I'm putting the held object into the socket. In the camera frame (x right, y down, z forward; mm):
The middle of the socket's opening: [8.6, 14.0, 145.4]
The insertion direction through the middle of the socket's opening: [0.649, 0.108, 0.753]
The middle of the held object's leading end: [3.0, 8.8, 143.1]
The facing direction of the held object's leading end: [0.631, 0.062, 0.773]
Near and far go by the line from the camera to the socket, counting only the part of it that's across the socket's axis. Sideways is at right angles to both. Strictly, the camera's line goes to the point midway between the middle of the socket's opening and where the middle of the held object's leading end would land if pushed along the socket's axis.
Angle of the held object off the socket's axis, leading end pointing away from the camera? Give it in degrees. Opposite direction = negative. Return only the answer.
2
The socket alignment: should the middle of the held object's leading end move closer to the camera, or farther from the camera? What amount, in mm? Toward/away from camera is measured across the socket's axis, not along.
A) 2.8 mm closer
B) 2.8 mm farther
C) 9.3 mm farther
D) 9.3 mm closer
A
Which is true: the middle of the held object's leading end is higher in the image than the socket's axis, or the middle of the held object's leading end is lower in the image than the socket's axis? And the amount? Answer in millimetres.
4.6 mm higher
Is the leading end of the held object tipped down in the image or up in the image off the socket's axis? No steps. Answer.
up
